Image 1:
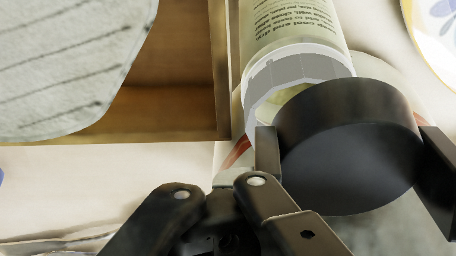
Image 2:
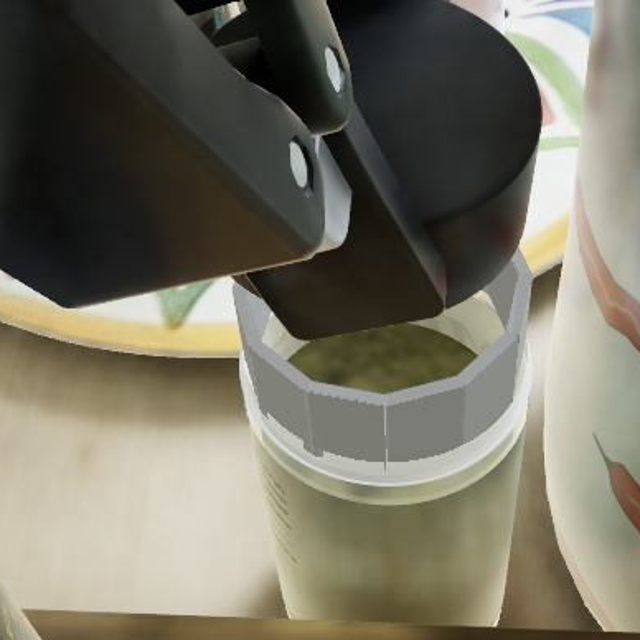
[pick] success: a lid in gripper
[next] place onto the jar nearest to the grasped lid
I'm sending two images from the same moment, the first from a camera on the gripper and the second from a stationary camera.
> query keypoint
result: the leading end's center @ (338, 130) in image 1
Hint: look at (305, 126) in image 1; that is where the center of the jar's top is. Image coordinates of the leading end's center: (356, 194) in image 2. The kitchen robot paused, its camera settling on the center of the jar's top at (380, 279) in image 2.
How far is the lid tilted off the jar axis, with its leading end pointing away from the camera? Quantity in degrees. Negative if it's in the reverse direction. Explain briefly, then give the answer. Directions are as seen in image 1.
Leading end at (338, 130)
20 mm back along its center line: (349, 175)
If it were straight, that would be at (349, 172)
The difference has a component of 3.0 px farther from the camera
At about 2.08 px/mm, that's 3.0 / 2.08 = 1.4 mm
Its rear end leans asin(1.4 / 20) = 4° that way, so its leading end points closer to the camera
Answer: -4

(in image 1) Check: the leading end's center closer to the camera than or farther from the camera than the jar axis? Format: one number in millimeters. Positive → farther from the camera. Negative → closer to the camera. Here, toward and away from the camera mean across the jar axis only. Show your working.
Image 1: leading end at (338, 130), jar at (305, 126)
Image 2: leading end at (356, 194), jar at (380, 279)
Let g be the gap along the axis, d the offset away from image 1's camera, and s the offset to the right in image 1
s ≈ 11.3 mm
In image 1 it looks 3.4 mm out along the axis: 0.67 g + 0.74 d - 0.03 s = 3.4
In image 2 it looks -2.9 mm across the axis (right is positive): 0.99 d - 0.17 s = -2.9
Solving: g = 6.7 mm, d = -1.0 mm
Answer: -1.0

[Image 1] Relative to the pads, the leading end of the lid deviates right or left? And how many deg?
Left, 2°
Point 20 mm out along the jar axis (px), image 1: (312, 165)
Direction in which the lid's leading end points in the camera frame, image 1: [-0.02, -0.71, 0.70]
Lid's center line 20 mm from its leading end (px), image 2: (360, 92)
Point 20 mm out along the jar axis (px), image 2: (376, 187)
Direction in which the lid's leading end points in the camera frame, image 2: [0.04, 0.59, 0.81]
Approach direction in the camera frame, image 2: [0.11, 0.57, 0.81]
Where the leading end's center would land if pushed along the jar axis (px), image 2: (358, 224)
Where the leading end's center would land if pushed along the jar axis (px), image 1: (335, 118)
